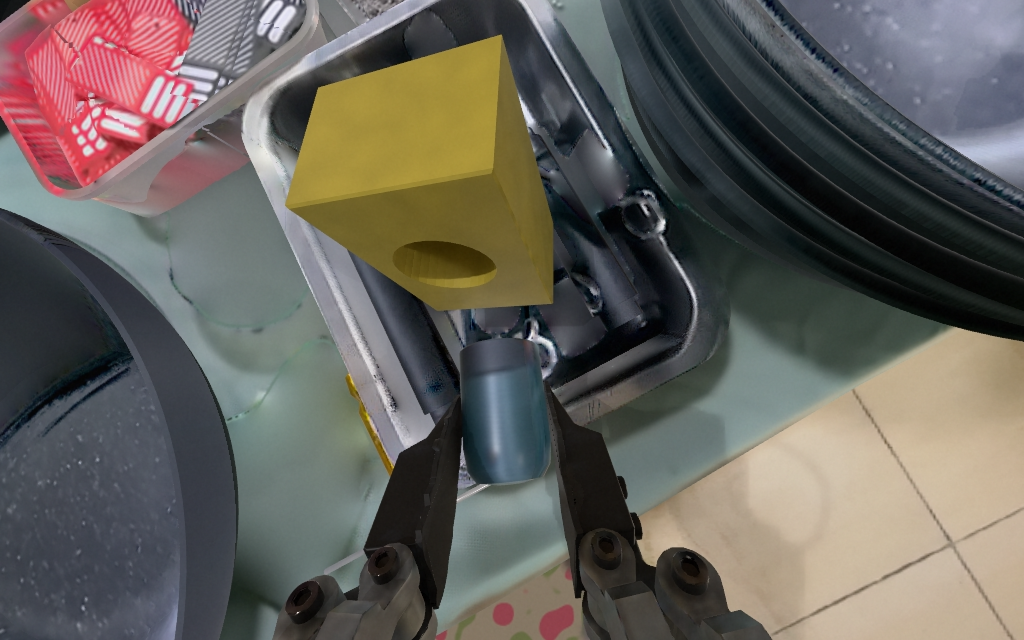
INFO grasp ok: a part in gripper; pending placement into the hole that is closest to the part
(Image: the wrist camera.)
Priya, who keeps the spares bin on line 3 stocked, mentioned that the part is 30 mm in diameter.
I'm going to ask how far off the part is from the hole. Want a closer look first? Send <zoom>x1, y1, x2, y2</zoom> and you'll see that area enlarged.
<zoom>280, 60, 710, 490</zoom>
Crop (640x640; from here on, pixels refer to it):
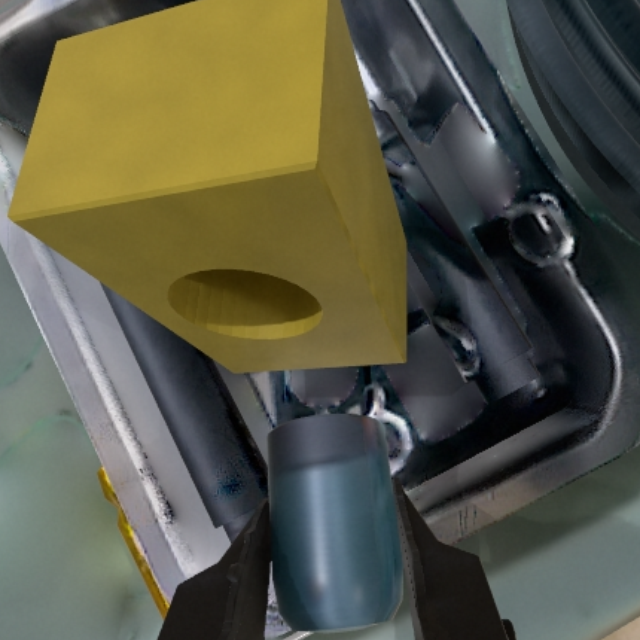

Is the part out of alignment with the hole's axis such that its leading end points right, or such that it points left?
left

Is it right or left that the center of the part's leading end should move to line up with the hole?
left

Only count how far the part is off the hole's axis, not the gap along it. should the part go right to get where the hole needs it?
no

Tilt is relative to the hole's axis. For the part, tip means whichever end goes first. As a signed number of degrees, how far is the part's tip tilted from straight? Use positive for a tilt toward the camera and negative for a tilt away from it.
-5°

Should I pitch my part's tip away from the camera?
No.

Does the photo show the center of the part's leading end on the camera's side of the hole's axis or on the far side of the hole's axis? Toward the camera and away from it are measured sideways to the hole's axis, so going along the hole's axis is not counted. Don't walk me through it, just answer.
far side

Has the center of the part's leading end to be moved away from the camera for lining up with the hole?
no
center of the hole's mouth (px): (246, 309)
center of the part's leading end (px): (325, 432)
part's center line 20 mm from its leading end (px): (332, 511)
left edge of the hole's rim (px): (168, 302)
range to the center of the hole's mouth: 11.8 cm
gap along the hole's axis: 24.0 mm
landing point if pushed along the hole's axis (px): (330, 344)
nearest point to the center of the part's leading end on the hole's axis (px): (236, 409)
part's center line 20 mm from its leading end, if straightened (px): (321, 512)
